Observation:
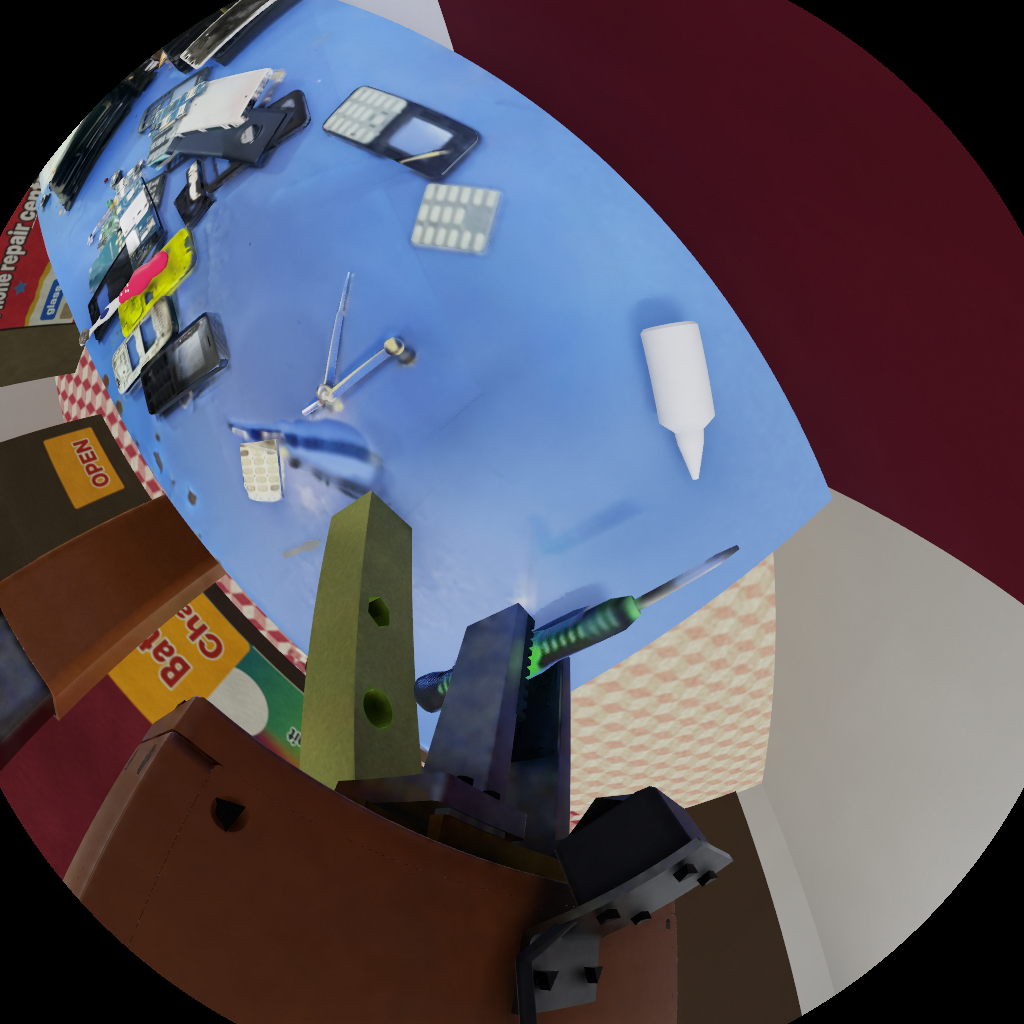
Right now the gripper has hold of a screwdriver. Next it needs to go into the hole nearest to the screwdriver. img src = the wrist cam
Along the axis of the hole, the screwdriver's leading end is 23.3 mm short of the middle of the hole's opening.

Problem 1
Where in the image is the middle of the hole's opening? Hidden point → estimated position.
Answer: (378, 708)
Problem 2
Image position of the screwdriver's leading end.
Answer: (423, 696)
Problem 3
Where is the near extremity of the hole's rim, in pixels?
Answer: (364, 712)
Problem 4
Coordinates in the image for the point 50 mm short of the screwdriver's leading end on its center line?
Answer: (524, 656)
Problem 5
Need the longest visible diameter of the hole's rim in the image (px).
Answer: 40 px
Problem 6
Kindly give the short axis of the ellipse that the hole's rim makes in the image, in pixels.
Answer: 26 px
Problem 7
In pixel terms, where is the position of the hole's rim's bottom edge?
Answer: (385, 727)
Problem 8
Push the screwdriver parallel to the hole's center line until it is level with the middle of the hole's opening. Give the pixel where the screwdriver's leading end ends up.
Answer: (382, 708)
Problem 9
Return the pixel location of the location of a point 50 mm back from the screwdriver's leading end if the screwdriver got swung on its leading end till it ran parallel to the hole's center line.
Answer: (532, 656)
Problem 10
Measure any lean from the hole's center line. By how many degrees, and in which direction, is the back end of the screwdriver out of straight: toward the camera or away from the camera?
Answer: 7°, toward the camera
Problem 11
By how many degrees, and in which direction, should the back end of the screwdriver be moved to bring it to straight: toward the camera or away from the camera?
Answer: 7°, away from the camera
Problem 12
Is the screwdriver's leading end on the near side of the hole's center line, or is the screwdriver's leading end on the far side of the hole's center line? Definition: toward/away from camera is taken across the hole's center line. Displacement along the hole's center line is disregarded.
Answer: far side
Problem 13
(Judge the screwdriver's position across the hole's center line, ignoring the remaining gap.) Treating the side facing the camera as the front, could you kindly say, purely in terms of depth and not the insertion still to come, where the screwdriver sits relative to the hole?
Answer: Behind it
